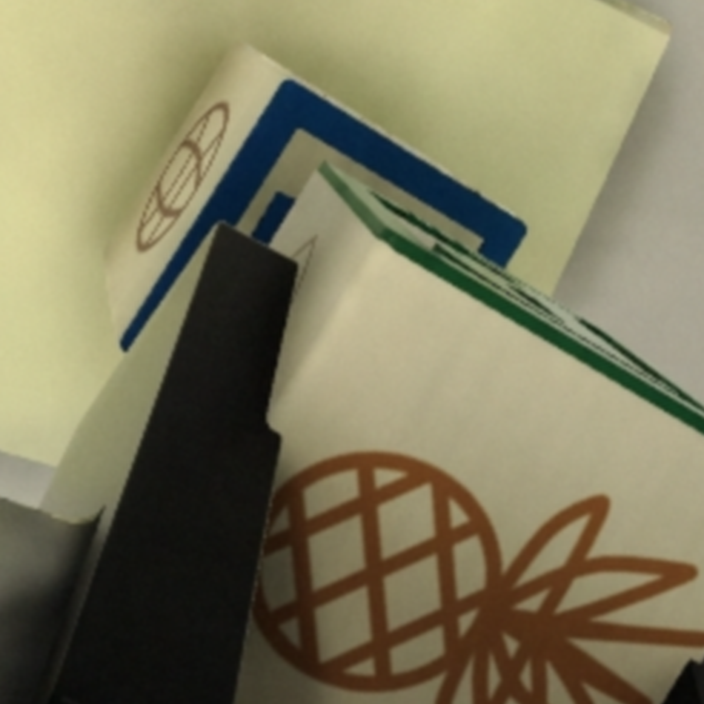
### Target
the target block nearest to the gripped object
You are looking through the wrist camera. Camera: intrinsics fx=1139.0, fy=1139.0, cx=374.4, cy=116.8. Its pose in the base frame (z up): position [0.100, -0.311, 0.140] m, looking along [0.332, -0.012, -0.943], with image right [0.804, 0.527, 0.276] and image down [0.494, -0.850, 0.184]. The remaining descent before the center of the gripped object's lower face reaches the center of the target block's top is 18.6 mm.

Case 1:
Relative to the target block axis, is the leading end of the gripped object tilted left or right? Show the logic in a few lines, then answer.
Leading end at [379, 409]
20 mm back along its center line: [433, 516]
If it were straight, that would be at [467, 543]
The difference has a component of 34.1 px left
At about 15.12 px/mm, that's 34.1 / 15.12 = 2.3 mm
Its tail end leans asin(2.3 / 20) = 7° that way, so its leading end points right
=> Right
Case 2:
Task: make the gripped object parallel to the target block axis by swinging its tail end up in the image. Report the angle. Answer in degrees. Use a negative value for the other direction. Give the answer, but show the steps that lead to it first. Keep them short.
Leading end at [379, 409]
20 mm back along its center line: [433, 516]
If it were straight, that would be at [467, 543]
The difference has a component of 29.8 px up in the image
At about 14.43 px/mm, that's 29.8 / 14.43 = 2.1 mm
Its tail end leans asin(2.1 / 20) = 6° that way, so its leading end points down in the image
=> -6
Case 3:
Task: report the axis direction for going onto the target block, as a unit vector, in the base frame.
[0.00, 0.00, -1.00]
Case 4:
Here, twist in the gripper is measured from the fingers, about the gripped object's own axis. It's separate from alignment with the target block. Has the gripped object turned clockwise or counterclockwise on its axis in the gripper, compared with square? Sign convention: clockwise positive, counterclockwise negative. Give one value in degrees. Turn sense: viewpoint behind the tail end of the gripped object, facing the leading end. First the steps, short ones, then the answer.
Across its leading end, its midline runs from [282, 566] to [475, 252]
Square in the fingers, that would run from [284, 567] to [473, 250]
So it's rolled about 1° clockwise
=> 1
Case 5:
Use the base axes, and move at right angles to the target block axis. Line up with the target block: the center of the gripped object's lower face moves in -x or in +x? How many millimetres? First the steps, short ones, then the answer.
Move right ≈ 0.9 mm, along [0.84, 0.55, 0.00]
Move down in the image ≈ -4.0 mm, along [0.55, -0.84, 0.00]
x: 0.9 × 0.84 + -4.0 × 0.55 = -1.4 mm
=> -x, 1.4 mm
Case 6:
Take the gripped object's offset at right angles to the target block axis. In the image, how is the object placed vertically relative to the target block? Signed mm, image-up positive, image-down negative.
-4.0 mm
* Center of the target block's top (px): [333, 285]
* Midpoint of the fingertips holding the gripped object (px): [396, 456]
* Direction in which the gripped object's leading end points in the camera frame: [-0.16, -0.09, 0.98]
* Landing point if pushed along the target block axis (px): [324, 326]
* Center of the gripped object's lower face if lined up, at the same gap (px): [390, 361]
